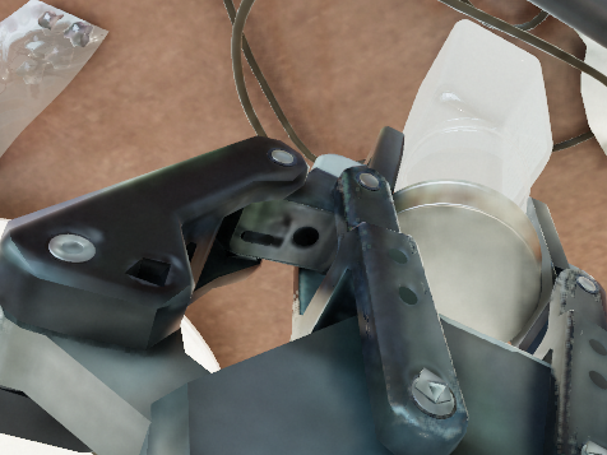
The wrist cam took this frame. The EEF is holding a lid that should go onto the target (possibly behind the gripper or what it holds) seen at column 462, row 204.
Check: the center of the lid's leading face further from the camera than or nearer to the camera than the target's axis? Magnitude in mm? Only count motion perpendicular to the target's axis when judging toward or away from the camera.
further, 0.2 mm
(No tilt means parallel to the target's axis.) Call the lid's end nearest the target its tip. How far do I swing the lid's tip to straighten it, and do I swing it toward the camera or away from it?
1.7°, toward the camera
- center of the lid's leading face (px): [448, 257]
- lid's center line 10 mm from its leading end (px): [446, 284]
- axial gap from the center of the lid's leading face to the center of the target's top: 23.7 mm
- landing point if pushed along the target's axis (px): [454, 204]
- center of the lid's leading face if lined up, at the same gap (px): [457, 258]
